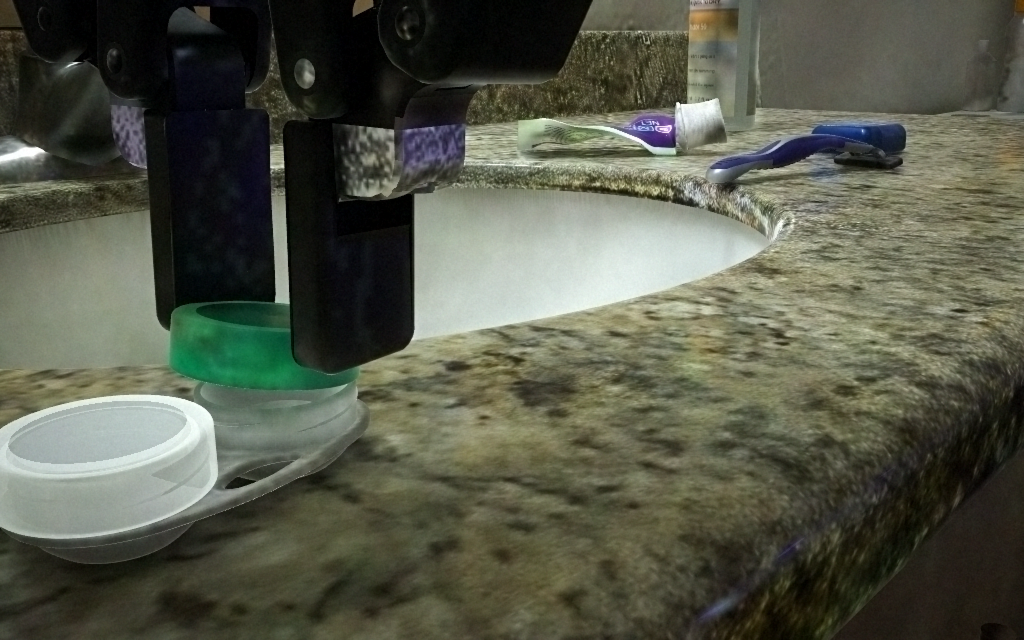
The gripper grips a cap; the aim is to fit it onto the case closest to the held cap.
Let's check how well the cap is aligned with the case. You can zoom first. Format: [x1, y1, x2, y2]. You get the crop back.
[90, 230, 380, 520]
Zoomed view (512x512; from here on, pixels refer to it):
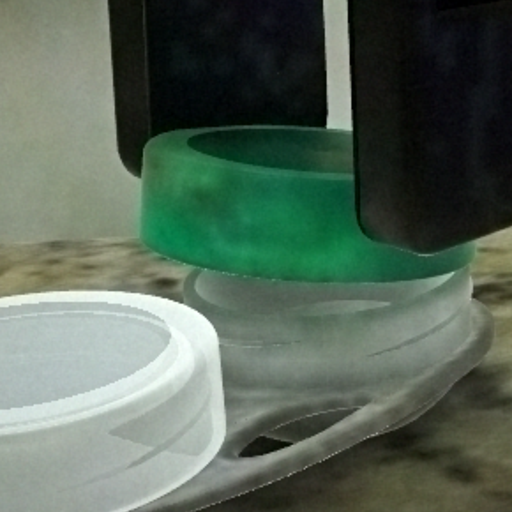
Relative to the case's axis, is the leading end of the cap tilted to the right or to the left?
Left
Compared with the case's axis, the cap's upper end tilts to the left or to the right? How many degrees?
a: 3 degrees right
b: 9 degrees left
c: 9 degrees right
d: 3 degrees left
c
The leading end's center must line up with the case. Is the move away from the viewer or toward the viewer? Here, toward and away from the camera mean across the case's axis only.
Away
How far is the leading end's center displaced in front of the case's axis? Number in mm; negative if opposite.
+2.0
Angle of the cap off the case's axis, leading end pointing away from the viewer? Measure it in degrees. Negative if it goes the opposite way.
-5
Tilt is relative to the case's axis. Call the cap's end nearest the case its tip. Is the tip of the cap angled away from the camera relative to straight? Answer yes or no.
no
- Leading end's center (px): (311, 245)
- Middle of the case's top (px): (328, 269)
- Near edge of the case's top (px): (332, 318)
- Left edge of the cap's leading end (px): (138, 235)
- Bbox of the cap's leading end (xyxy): [138, 211, 475, 285]
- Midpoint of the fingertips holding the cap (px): (350, 189)
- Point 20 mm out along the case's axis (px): (312, 66)
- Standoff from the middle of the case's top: 3.3 mm
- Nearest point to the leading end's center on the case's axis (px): (325, 237)
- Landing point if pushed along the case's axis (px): (313, 277)
